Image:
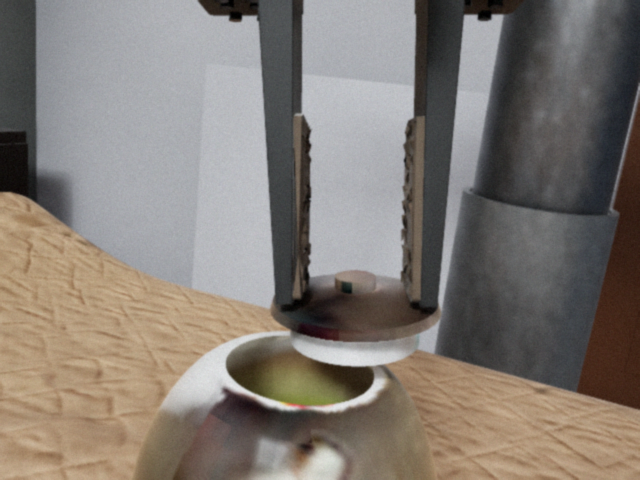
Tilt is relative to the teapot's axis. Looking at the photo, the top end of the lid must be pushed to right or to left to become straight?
right

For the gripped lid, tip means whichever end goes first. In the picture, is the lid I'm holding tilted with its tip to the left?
No

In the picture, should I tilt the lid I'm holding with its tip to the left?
Yes

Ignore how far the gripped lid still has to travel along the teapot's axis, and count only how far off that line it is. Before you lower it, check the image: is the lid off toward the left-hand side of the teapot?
No

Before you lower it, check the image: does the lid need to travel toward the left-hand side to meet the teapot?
Yes

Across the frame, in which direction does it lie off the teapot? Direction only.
right

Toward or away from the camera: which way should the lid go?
Toward the camera
